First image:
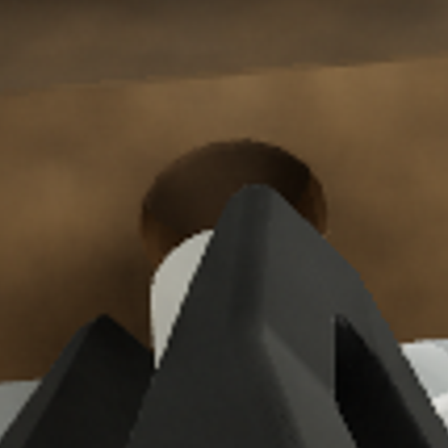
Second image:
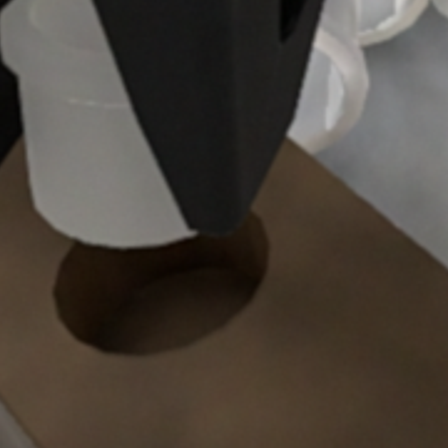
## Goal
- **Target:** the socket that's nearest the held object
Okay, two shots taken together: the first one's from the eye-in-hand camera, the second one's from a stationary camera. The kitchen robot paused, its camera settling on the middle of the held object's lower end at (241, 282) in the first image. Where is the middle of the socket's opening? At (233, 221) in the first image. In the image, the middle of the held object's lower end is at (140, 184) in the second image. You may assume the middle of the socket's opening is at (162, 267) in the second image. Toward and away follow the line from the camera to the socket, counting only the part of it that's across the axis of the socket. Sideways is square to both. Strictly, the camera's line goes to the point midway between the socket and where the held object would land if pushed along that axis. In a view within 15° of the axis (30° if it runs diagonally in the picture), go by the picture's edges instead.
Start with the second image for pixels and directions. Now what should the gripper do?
Swing the held object's rear end 12.4° to the left and 5.5° toward the viewer, pivoting on its leading end. Then slide it straight in.
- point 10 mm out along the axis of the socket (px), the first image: (244, 281)
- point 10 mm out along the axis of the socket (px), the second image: (134, 181)
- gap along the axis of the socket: 9.6 mm
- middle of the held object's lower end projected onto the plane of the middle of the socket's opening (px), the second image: (167, 267)
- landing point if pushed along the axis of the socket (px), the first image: (231, 224)

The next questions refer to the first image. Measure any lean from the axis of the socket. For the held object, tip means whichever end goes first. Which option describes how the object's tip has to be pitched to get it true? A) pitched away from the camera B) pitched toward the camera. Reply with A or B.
A
